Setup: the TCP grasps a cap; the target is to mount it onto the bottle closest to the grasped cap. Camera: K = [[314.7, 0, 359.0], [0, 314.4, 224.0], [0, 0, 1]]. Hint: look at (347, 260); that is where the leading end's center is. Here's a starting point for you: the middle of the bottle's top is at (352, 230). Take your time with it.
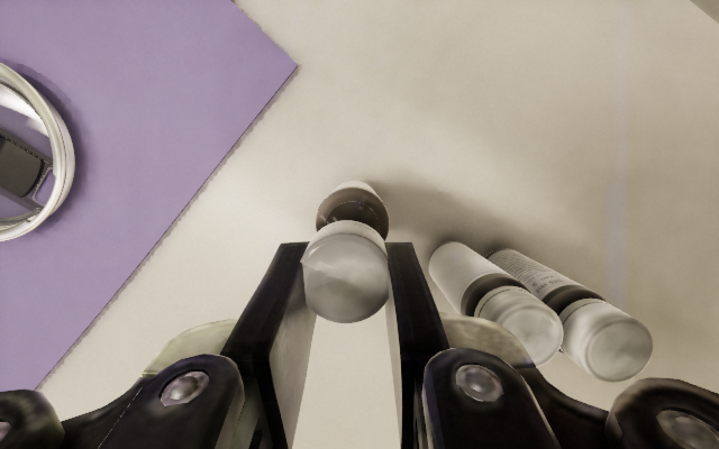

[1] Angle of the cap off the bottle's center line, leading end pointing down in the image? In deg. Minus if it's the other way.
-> -2.6

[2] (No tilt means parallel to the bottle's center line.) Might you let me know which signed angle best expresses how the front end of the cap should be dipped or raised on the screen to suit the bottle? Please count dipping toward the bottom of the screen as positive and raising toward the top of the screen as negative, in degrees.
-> +2.6°

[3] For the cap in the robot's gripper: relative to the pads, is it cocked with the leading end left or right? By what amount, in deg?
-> 0.2° left

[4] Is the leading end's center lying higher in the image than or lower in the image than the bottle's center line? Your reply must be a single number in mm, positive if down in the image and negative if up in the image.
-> 5.6

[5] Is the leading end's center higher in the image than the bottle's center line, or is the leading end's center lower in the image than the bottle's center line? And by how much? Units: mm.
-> 5.6 mm lower
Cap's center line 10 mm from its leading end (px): (345, 275)
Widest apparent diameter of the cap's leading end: 83 px
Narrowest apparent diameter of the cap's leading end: 79 px
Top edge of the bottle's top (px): (352, 202)
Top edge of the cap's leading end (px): (347, 219)
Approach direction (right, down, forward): [-0.01, -0.17, 0.99]
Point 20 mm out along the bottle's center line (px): (350, 246)

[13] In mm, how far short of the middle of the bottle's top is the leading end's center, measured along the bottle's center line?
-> Can't tell exactly when looking along the axis: about 10 to 21 mm. A look from the side would settle it.
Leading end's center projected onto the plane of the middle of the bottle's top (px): (348, 248)
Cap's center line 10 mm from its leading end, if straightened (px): (346, 273)
